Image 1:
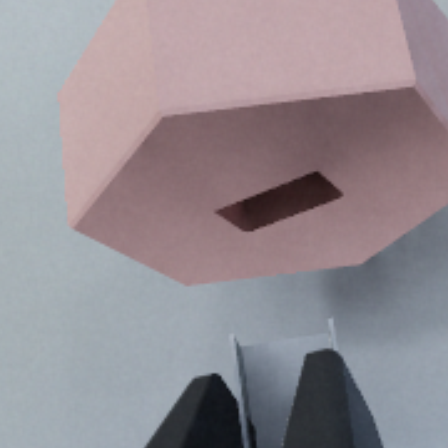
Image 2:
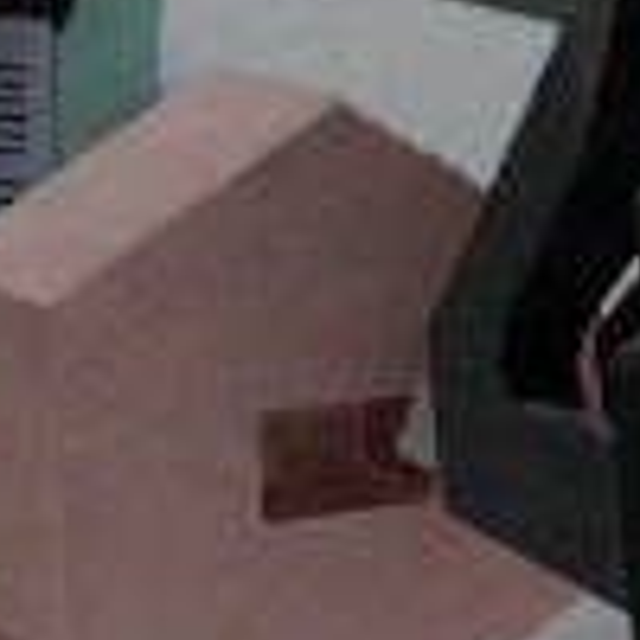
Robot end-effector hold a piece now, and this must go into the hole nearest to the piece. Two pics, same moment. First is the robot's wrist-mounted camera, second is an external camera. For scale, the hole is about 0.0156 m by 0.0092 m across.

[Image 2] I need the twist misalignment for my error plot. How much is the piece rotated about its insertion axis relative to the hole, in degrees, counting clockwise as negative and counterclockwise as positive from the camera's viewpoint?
-22.0°
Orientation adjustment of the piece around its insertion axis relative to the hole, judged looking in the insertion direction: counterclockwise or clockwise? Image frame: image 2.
counterclockwise
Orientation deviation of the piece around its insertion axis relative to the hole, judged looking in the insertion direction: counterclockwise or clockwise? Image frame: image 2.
clockwise
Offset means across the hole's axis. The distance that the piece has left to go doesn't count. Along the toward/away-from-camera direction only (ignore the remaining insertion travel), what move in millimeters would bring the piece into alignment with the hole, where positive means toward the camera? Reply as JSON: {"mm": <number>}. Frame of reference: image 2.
{"mm": -2.7}
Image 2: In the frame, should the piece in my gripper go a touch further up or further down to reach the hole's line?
down
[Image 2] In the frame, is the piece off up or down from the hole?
up
